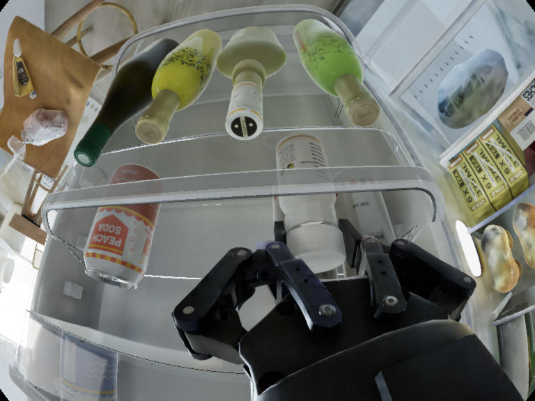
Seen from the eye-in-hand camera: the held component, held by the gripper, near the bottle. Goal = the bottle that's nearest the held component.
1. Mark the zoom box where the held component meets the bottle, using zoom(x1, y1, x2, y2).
zoom(250, 190, 350, 290)
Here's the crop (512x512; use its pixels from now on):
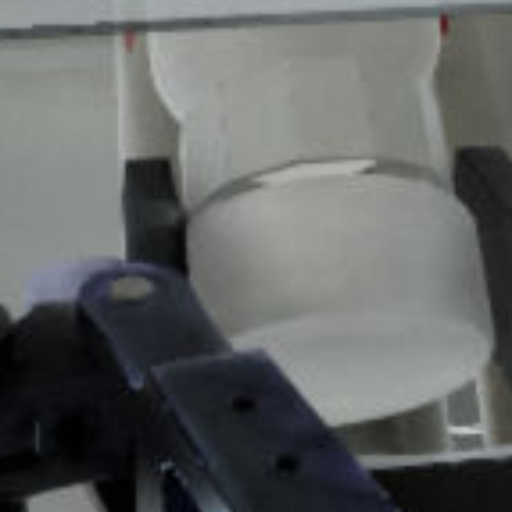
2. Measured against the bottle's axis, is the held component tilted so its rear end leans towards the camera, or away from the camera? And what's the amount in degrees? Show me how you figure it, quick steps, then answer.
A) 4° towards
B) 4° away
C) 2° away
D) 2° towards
If it were straight, the held component would be seen about 67° from end-on
It's seen about 63° from end-on
Its rear end leans 67 - 63 = 4° towards the camera, so its leading end points away from the camera
=> A
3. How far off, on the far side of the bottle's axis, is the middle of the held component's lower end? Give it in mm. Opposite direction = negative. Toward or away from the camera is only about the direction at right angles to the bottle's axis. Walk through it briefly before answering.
Leading end at (321, 254), bottle at (320, 221)
Gap along the axis ≈ 3.4 mm
Pushed straight on, it lands at (318, 233)
Its miss has a component of 11.3 px away from the camera
Scale that way ≈ 2.86 px/mm
Offset = 11.3 / 2.86 = 4.0 mm
=> 4.0
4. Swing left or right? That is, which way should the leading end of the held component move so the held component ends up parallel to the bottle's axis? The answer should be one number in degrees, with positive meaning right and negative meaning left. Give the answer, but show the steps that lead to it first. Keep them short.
Leading end at (321, 254)
10 mm back along its center line: (329, 318)
If it were straight, that would be at (328, 320)
The difference has a component of 0.6 px right
At about 7.28 px/mm, that's 0.6 / 7.28 = 0.1 mm
Its rear end leans asin(0.1 / 10) = 1° that way, so its leading end points left
=> 1
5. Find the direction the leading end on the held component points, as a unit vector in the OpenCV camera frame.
[-0.01, -0.79, 0.62]
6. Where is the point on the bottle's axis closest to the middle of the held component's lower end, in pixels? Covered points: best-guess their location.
(322, 243)
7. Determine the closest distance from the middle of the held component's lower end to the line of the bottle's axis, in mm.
4.0 mm
